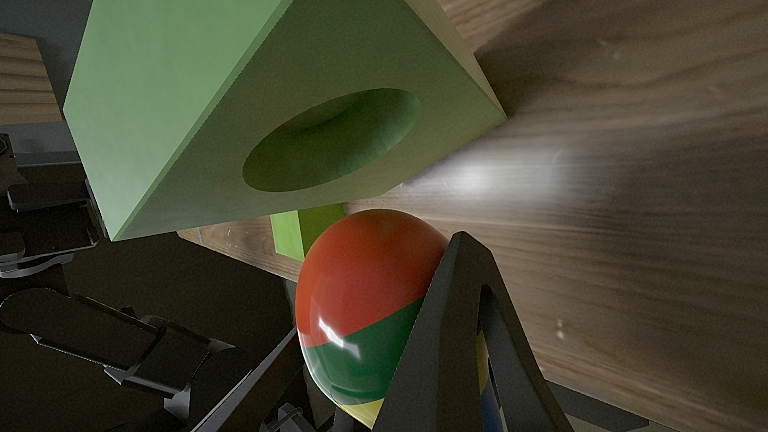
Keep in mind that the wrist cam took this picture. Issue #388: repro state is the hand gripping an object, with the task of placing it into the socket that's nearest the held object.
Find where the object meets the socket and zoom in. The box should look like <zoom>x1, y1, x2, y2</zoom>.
<zoom>110, 0, 530, 420</zoom>
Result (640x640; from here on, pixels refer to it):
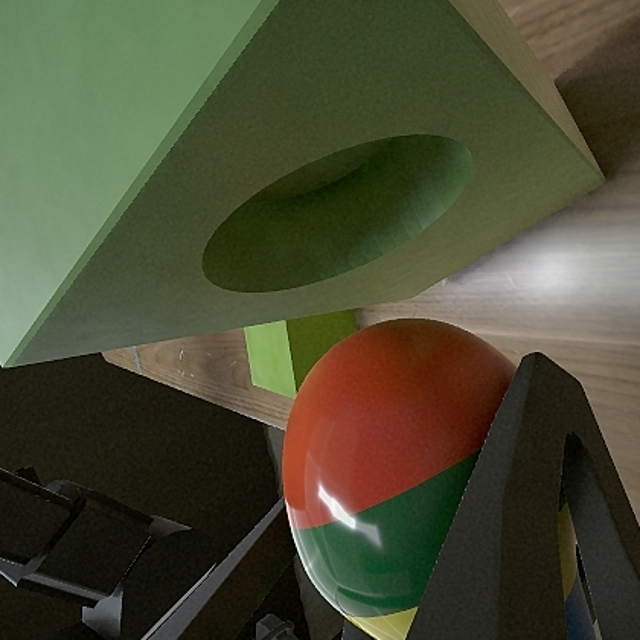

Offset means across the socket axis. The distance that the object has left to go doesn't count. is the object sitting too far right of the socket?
no

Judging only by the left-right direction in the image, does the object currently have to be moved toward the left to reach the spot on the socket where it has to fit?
No
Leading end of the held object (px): [360, 331]
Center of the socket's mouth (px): [347, 229]
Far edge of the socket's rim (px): [360, 266]
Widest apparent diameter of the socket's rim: 292 px
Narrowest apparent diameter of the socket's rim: 115 px
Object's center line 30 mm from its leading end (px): [419, 453]
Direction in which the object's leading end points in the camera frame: [-0.44, -0.89, 0.09]
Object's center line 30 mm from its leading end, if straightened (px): [417, 454]
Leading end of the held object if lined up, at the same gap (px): [388, 317]
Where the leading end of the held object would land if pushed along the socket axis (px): [320, 244]
